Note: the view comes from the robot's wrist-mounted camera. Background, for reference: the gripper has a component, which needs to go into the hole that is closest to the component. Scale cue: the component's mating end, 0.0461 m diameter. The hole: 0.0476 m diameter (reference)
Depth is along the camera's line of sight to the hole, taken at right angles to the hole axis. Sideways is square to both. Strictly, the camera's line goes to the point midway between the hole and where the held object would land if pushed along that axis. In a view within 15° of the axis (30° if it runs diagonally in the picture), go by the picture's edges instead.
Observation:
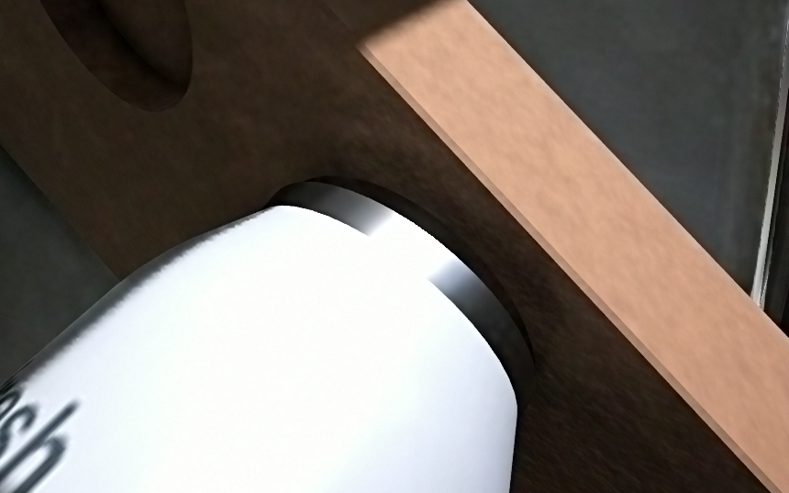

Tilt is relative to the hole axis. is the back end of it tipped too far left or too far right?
right
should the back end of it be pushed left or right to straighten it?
left
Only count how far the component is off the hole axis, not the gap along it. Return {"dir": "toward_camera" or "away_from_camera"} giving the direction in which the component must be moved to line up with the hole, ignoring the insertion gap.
{"dir": "away_from_camera"}
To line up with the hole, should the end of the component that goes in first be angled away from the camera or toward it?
away
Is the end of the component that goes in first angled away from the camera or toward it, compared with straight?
toward
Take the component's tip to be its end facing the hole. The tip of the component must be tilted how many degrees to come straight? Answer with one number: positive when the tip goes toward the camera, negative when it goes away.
-7.3°
